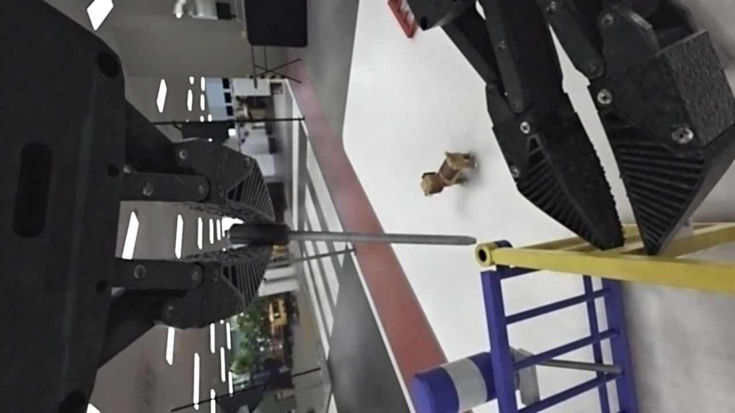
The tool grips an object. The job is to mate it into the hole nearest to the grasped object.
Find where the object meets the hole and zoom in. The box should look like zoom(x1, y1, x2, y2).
zoom(420, 190, 520, 290)
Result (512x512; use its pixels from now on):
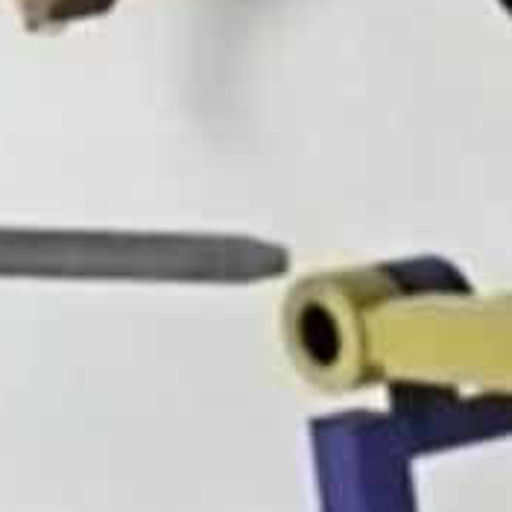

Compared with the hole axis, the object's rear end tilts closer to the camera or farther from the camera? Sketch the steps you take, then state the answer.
If it were straight, the object would be seen about 53° from end-on
It's seen about 74° from end-on
Its rear end leans 74 - 53 = 21° farther from the camera, so its leading end points closer to the camera
Final answer: Farther

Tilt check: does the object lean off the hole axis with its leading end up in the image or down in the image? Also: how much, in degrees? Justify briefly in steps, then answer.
Leading end at (286, 260)
30 mm back along its center line: (22, 252)
If it were straight, that would be at (59, 301)
The difference has a component of 58.6 px up in the image
At about 9.03 px/mm, that's 58.6 / 9.03 = 6.5 mm
Its rear end leans asin(6.5 / 30) = 13° that way, so its leading end points down in the image
Final answer: 13° down

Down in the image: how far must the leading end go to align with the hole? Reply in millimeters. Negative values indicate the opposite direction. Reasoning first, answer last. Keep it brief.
Leading end at (286, 260), hole at (318, 334)
Gap along the axis ≈ 3.2 mm
Pushed straight in, it lands at (308, 256)
Its miss has a component of 78.6 px up in the image
Scale that way ≈ 8.84 px/mm
Offset = 78.6 / 8.84 = 8.9 mm
Final answer: 8.9

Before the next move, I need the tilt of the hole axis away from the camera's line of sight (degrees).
53

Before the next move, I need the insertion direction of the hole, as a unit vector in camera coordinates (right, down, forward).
[0.93, -0.11, 0.34]

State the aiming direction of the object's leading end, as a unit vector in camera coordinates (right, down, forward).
[1.00, 0.03, -0.04]
